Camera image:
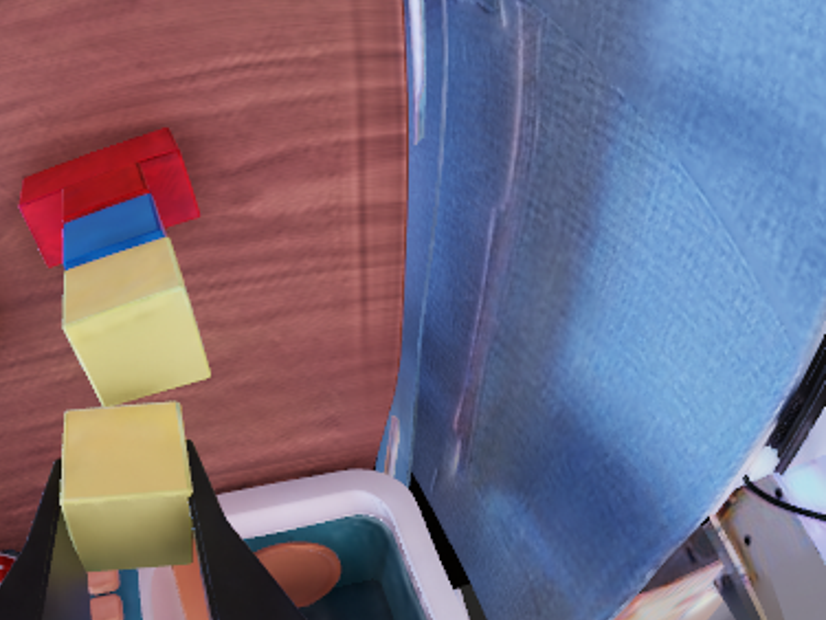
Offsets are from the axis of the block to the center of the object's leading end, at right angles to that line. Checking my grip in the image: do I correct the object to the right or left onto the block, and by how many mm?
Right, 6.4 mm
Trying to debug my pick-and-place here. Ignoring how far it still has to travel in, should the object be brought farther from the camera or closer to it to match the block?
Closer
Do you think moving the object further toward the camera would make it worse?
No
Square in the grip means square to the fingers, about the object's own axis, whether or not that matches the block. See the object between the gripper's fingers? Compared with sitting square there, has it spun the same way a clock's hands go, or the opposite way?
It has spun the same way as a clock's hands, by 6°.
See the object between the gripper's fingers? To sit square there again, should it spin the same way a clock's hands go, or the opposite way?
It should spin the opposite way to a clock's hands, by 6°.
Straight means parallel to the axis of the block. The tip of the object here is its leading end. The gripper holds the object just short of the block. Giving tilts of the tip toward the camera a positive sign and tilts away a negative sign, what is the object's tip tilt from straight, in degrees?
+2°
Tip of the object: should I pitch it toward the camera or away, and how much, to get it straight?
Away, 2°
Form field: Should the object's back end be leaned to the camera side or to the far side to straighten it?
The back end should be leaned 2° to the camera side.
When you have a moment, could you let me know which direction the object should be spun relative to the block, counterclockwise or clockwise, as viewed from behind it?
Counterclockwise
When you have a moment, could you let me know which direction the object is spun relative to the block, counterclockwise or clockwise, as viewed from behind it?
Clockwise
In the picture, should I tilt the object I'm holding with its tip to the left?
Yes
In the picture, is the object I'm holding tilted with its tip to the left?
No
